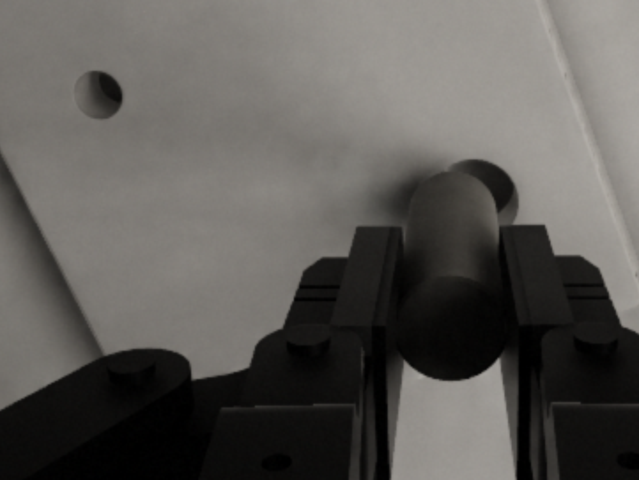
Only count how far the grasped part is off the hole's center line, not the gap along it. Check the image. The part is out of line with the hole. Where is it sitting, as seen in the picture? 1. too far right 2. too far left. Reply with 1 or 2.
2
